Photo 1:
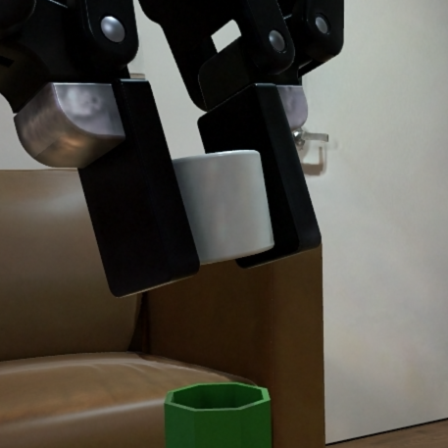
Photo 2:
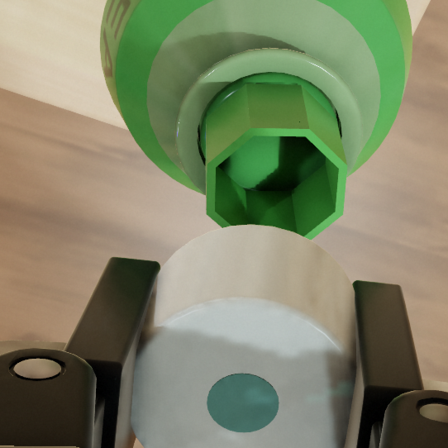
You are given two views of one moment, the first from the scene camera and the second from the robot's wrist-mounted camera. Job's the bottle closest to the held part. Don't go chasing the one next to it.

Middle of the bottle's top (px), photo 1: [217, 395]
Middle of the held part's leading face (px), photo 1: [205, 258]
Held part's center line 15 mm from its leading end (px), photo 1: [193, 188]
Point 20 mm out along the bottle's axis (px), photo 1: [214, 306]
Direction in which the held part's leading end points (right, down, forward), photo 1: [0.16, 0.98, 0.07]
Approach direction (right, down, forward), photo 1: [0.03, 1.00, 0.05]
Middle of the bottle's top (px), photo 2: [276, 190]
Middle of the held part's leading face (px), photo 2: [254, 315]
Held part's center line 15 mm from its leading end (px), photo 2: [246, 377]
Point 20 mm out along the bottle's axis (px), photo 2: [285, 257]
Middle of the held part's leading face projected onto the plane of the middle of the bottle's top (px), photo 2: [245, 203]
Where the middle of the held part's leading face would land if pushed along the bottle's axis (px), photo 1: [209, 402]
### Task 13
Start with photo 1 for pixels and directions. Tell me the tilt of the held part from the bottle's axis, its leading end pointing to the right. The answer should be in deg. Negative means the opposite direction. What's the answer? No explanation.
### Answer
7.9
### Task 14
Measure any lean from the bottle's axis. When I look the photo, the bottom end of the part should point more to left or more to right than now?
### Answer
left
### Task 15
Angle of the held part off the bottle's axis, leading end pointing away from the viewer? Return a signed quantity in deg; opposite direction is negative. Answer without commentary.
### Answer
1.3
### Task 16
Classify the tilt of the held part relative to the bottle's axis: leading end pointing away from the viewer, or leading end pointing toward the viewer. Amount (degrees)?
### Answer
1.3 degrees away
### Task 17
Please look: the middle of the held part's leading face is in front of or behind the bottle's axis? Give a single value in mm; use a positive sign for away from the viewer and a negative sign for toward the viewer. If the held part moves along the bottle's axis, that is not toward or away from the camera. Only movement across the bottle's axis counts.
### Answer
-5.4
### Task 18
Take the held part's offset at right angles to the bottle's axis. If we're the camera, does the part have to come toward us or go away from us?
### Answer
away from us
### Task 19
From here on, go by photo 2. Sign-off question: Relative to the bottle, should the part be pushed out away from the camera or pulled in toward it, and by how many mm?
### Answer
In toward the camera, 2.0 mm
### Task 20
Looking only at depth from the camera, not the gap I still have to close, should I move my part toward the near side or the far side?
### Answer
Toward the near side.
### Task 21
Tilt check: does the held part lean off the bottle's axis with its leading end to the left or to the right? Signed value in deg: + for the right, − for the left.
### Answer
6.0
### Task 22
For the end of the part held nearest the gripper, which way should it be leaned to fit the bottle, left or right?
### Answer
right
